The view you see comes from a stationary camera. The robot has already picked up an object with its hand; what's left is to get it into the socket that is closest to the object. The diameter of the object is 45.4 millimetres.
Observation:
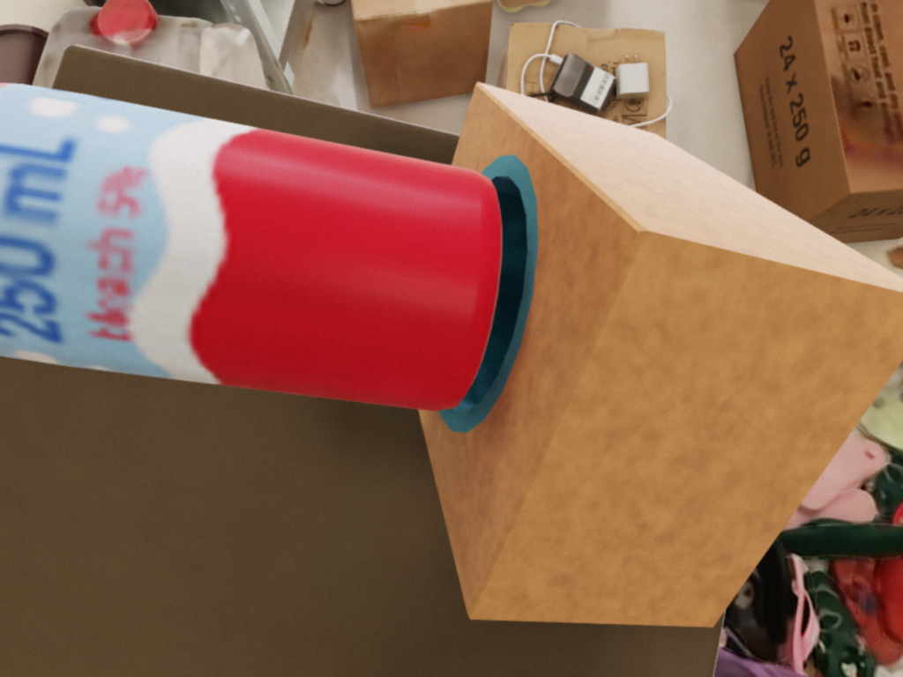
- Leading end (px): (473, 295)
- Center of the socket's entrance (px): (475, 294)
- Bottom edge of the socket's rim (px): (453, 409)
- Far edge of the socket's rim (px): (442, 288)
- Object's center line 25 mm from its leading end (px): (342, 274)
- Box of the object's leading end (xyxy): [447, 180, 507, 408]
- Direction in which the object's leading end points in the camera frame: [0.97, 0.14, 0.19]
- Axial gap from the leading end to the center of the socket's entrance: 0.0025 m
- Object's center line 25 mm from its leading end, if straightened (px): (344, 270)
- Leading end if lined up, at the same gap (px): (463, 291)
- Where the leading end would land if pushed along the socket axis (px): (485, 297)
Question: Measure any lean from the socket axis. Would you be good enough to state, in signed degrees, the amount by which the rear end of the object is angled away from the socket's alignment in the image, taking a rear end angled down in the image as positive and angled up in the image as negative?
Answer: +2°
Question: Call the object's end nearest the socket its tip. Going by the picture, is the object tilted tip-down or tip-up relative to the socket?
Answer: tip-up
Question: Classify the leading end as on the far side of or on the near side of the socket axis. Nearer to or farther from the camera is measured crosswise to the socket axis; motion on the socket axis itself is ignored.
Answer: Near side
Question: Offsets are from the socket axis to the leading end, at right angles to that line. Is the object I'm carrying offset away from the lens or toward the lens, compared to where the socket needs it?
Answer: It's offset toward the lens.
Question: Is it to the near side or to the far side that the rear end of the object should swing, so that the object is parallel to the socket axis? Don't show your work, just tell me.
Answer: Near side
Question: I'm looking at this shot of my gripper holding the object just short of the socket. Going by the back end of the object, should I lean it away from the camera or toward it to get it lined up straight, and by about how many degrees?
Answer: Toward the camera, 7°
